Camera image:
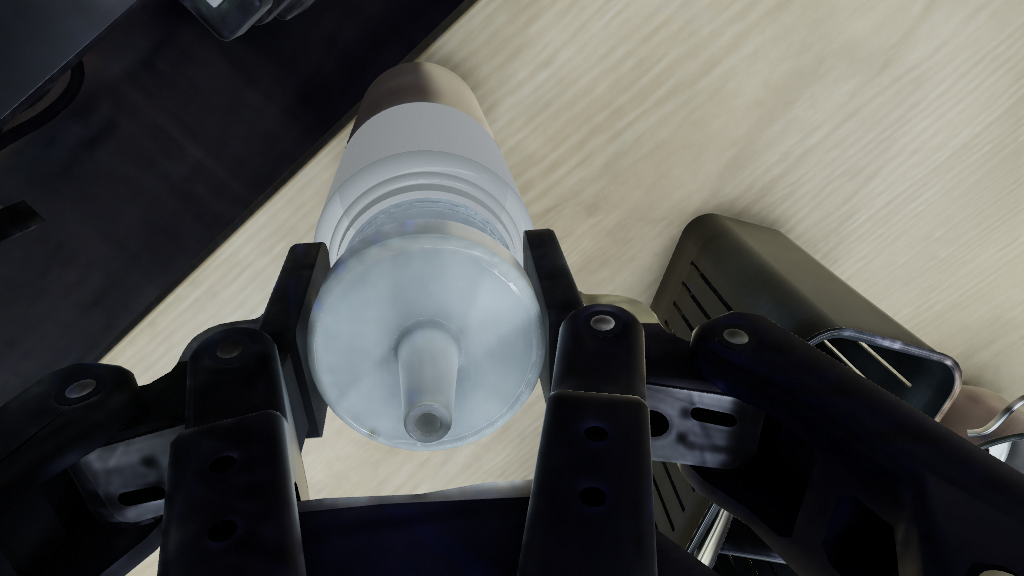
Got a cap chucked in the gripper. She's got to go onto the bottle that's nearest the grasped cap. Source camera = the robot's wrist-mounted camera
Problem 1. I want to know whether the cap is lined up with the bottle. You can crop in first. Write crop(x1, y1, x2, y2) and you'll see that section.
crop(180, 0, 660, 480)
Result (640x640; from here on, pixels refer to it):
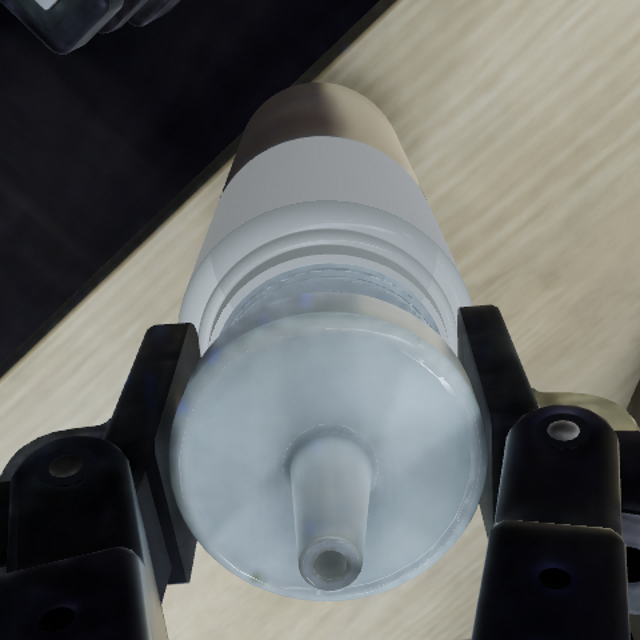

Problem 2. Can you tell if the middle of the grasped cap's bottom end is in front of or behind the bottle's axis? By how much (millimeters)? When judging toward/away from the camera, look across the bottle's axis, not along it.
0.2 mm behind

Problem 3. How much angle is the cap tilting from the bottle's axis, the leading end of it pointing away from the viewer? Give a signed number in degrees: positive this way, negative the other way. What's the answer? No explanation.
7

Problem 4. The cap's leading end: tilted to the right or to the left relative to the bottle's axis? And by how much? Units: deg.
1° right
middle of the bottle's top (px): [332, 387]
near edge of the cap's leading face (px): [325, 290]
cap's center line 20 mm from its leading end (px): [331, 502]
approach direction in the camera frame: [-0.13, -0.44, 0.89]
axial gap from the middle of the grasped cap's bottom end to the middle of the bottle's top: 14.2 mm
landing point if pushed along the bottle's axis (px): [330, 388]
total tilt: 7°
